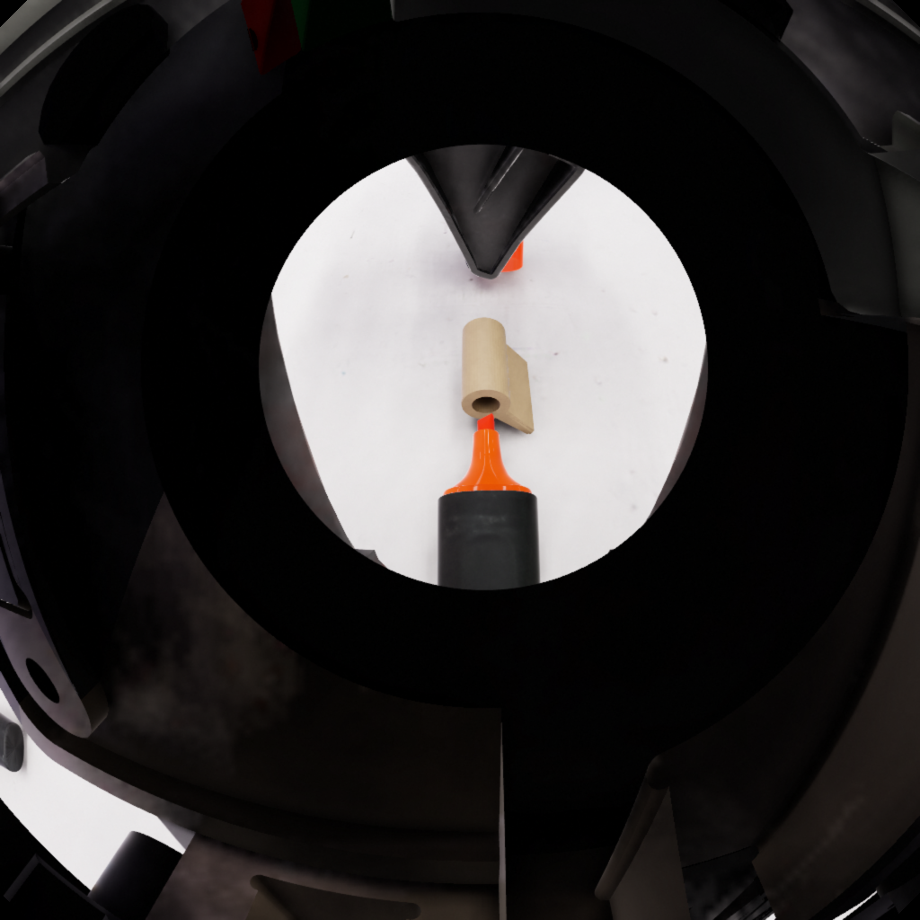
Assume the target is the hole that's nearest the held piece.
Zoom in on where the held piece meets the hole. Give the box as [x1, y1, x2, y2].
[390, 350, 570, 530]
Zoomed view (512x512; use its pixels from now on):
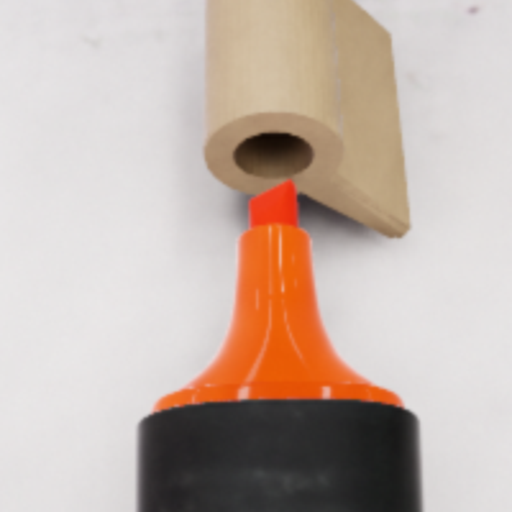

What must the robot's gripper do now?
Tilt the held piece's back end 6° closer to the camera, pivoting on its leading end. Move the held piece 6 mm farther from the camera. Then push it straight in.

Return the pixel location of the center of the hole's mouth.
(273, 155)

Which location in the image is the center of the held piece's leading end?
(274, 185)

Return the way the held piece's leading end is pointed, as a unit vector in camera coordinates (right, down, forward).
[0.01, -0.91, 0.42]

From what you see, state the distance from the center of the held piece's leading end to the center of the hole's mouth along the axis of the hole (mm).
9

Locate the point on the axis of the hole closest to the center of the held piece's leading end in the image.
(275, 219)

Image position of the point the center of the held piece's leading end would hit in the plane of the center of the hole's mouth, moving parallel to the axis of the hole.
(273, 121)
